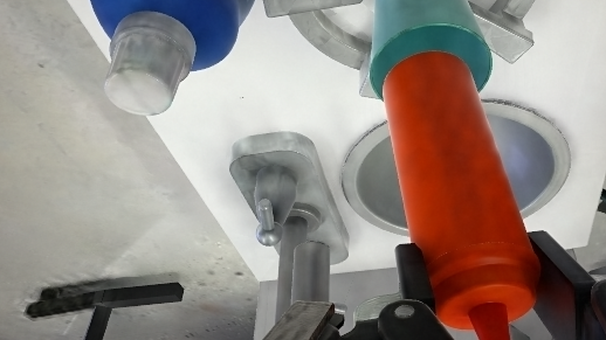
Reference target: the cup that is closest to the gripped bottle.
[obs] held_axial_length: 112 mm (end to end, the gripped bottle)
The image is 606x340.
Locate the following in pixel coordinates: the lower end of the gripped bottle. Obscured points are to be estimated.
[426, 85]
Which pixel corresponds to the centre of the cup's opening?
[430, 72]
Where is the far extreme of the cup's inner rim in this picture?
[436, 112]
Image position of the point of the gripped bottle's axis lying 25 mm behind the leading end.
[438, 131]
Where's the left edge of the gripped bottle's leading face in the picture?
[382, 94]
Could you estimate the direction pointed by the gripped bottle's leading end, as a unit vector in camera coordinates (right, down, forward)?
[-0.09, -0.72, 0.69]
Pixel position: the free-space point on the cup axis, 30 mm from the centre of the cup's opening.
[440, 128]
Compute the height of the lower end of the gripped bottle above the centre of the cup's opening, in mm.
6.8
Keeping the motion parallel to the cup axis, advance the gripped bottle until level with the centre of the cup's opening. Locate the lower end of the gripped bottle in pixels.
[424, 73]
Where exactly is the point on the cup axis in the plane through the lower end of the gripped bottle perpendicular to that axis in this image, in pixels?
[432, 84]
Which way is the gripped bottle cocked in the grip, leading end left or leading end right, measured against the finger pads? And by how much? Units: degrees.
1° left
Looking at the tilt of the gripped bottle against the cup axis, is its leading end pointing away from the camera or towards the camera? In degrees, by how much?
1° away
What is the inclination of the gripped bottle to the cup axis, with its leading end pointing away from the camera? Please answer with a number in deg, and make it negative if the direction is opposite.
1
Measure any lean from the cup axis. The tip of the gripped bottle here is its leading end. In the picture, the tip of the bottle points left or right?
left
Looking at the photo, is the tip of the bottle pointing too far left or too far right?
It's pointing too far left.
